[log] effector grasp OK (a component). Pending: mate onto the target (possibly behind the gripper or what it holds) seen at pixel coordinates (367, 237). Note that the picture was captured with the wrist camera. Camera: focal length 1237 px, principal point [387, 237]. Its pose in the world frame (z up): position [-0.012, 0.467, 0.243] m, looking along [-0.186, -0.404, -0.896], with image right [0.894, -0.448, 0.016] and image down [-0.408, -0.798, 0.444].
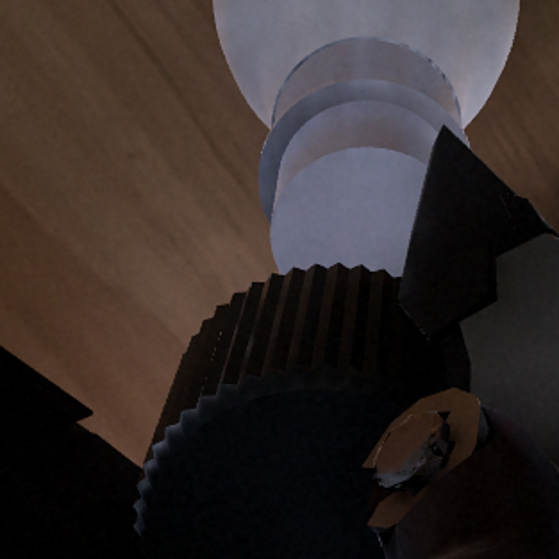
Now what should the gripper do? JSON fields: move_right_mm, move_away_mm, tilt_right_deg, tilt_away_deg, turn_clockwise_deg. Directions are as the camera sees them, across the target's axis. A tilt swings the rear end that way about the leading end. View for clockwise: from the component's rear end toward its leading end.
{"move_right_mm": 2.8, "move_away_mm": 6.9, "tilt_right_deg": 3, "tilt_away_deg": 2, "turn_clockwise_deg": 0}

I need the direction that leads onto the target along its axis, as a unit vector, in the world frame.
[0.00, 0.00, -1.00]

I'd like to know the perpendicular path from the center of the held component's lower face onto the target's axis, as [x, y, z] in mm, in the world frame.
[-0.8, -7.4, 0.0]

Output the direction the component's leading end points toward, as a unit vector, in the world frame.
[0.02, -0.06, -1.00]

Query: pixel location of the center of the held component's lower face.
[339, 412]

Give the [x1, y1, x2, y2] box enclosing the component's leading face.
[174, 262, 506, 548]

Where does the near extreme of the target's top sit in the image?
[368, 146]

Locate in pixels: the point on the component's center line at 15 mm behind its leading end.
[328, 508]

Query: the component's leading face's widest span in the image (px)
332 px

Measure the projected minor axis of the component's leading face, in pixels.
283 px

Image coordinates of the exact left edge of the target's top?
[269, 235]

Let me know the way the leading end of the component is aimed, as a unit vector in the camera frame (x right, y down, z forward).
[0.03, -0.40, 0.91]

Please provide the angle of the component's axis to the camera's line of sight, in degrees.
32 deg

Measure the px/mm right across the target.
7.5

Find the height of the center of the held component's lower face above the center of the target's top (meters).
0.0514 m

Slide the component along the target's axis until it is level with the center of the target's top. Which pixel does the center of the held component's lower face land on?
[347, 190]

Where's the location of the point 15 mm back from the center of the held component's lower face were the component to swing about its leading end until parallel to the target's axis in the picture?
[336, 515]

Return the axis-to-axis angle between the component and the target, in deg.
4 deg
